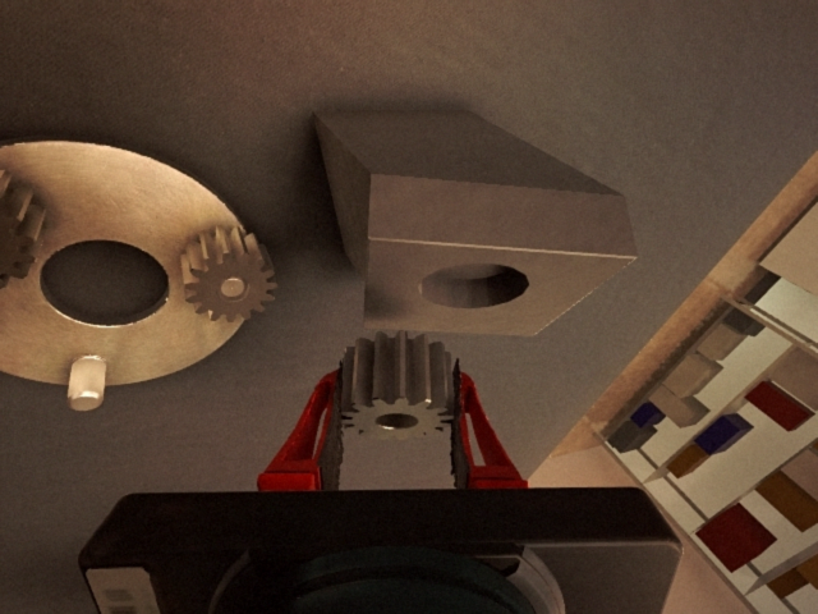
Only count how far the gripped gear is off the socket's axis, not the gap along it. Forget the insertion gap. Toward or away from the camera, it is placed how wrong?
Too much toward the camera

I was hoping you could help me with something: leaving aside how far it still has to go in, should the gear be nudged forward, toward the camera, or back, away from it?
back

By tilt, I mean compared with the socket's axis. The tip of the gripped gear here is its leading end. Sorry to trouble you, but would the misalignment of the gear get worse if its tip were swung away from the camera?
Yes

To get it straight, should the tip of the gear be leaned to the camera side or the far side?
Lean it 14° to the camera side.

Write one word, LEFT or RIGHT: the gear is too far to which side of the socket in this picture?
LEFT

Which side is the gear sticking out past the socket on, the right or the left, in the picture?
left

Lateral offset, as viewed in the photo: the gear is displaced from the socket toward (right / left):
Left

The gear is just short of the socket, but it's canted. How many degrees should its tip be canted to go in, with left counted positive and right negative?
-2°

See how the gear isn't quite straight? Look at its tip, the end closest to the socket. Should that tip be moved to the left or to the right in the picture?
Right

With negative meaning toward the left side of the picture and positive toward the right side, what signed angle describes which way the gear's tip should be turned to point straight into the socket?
+2°
